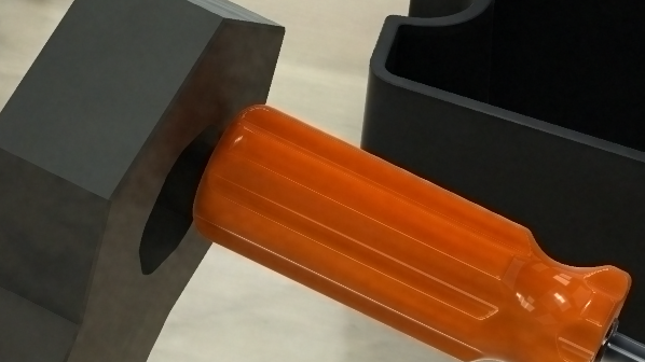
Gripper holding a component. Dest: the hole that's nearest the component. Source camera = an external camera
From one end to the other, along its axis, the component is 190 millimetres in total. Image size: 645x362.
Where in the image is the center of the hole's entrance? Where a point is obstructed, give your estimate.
(179, 199)
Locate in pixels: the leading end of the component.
(216, 161)
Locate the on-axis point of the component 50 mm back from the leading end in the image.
(441, 268)
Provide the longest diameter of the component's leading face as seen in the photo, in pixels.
128 px
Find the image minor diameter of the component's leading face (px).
19 px
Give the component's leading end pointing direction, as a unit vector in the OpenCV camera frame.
[-0.90, -0.43, 0.09]
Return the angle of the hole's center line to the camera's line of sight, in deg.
75°
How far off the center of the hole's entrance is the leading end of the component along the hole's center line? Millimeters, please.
4 mm
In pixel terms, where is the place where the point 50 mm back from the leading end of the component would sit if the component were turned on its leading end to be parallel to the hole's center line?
(437, 267)
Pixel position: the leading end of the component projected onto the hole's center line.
(197, 208)
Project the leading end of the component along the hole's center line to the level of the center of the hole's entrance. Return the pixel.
(198, 153)
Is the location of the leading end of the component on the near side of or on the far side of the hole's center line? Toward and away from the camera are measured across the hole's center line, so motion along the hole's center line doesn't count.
Near side
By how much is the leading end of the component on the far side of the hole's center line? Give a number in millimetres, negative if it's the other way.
-3
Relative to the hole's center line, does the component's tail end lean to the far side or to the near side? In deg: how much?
Far side, 6°
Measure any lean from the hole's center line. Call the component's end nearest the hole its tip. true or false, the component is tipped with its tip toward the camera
true
